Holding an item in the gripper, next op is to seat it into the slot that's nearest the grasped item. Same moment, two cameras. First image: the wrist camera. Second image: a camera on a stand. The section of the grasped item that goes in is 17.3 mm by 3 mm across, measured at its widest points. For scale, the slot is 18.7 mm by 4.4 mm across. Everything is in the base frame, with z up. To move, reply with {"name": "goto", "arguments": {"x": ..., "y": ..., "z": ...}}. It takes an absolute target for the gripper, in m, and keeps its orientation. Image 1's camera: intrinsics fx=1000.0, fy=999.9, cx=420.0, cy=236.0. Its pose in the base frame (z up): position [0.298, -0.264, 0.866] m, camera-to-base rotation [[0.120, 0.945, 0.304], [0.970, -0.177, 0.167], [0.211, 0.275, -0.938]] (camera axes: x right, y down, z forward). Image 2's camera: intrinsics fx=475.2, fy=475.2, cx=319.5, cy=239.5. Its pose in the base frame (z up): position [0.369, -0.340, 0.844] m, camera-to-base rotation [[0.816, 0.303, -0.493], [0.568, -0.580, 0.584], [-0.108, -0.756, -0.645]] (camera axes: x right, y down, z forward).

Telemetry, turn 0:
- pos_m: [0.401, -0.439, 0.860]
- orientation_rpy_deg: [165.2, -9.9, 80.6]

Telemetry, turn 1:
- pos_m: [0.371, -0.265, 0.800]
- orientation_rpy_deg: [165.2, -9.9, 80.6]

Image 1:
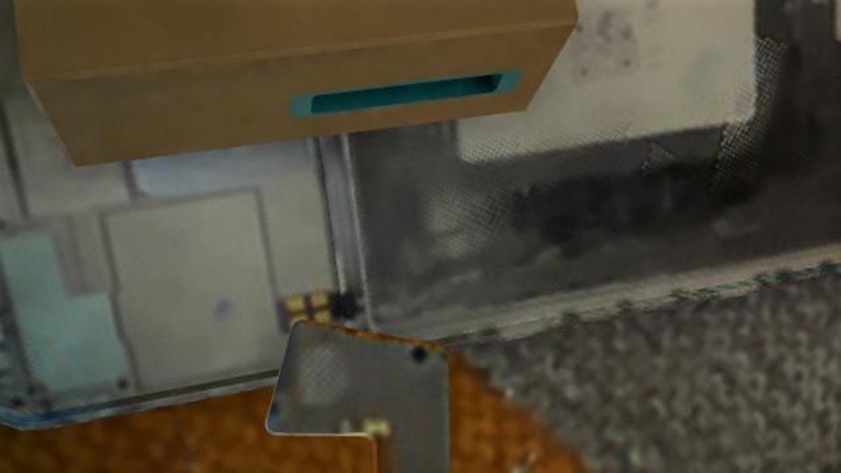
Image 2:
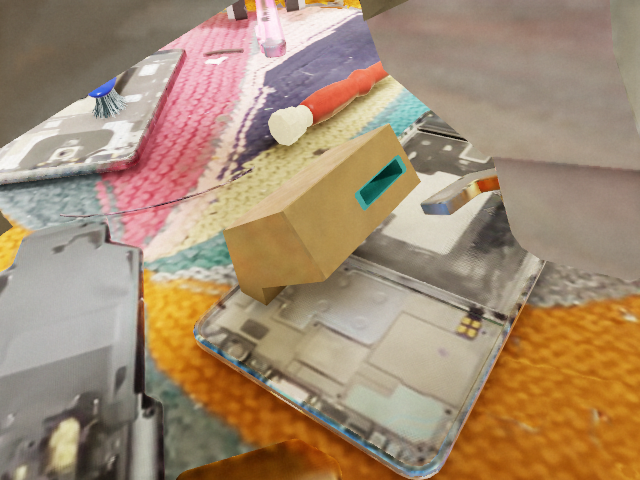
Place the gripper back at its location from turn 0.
{"name": "goto", "arguments": {"x": 0.401, "y": -0.439, "z": 0.860}}
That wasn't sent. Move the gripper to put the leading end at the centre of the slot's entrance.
{"name": "goto", "arguments": {"x": 0.351, "y": -0.257, "z": 0.793}}
